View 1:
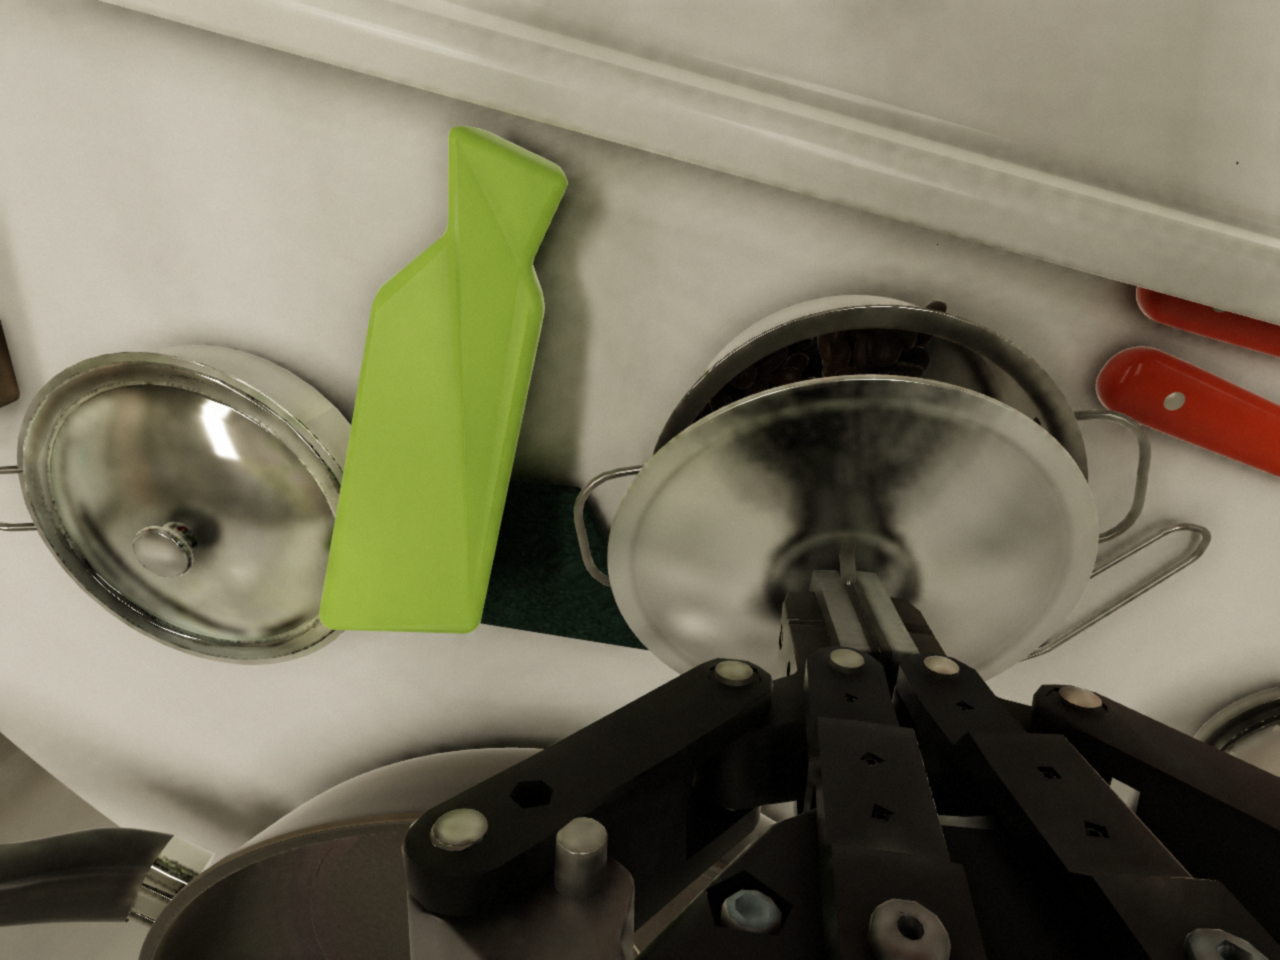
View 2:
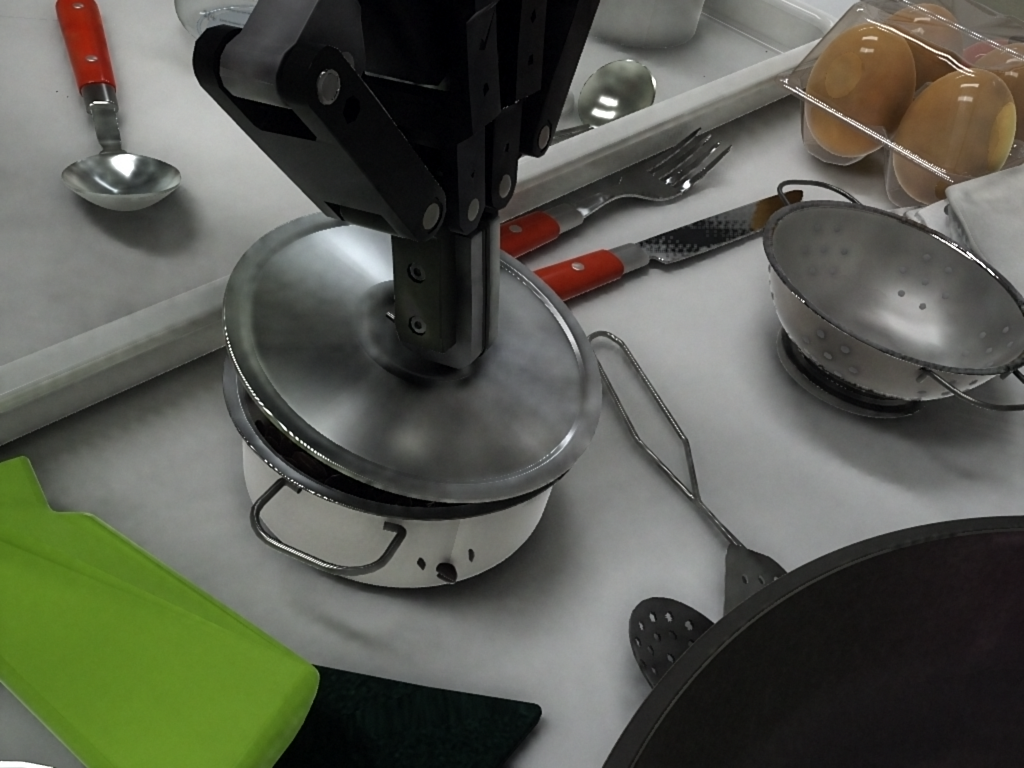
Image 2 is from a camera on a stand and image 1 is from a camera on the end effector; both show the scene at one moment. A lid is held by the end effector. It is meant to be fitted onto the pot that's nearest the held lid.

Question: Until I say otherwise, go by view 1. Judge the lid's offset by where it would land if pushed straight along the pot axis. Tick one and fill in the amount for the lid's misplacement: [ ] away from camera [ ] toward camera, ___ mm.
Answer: Away from camera, 1.4 mm
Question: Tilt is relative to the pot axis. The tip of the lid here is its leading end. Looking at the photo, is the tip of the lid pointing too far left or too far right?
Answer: It's pointing too far right.
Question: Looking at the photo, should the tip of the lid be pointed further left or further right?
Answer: It should be pointed further left.
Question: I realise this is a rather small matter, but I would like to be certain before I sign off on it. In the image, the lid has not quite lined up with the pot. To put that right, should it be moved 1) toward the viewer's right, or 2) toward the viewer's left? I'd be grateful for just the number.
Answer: 1
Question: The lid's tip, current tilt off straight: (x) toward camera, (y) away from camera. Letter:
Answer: x
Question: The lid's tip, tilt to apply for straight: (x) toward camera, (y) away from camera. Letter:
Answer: y
